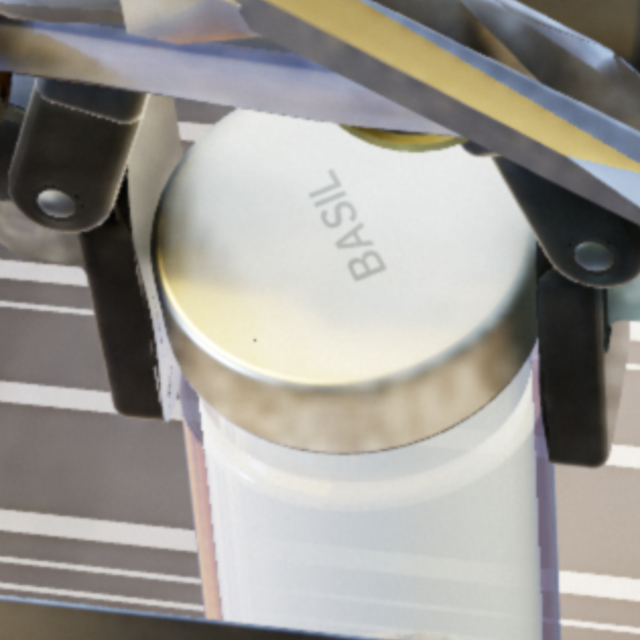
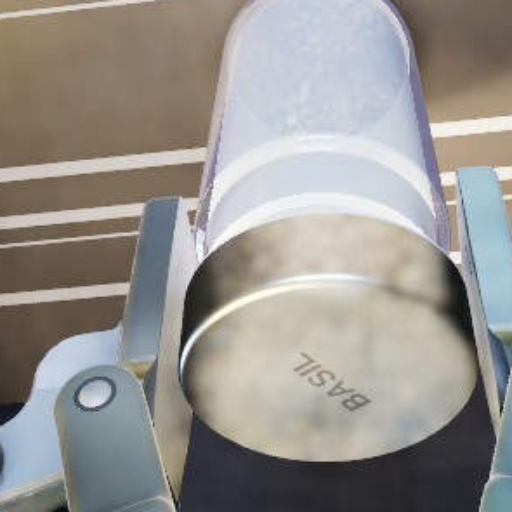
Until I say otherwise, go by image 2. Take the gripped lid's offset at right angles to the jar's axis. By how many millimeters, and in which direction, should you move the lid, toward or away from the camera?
1.8 mm toward the camera
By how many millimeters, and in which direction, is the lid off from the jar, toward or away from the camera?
1.8 mm away from the camera
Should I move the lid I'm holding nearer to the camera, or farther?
I should move it nearer.
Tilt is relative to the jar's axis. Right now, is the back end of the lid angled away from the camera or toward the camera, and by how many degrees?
Away from the camera, 11 degrees
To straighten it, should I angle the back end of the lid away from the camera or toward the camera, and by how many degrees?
Toward the camera, 11 degrees
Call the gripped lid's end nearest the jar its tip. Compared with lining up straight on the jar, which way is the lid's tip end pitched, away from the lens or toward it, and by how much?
Toward the lens, 11°
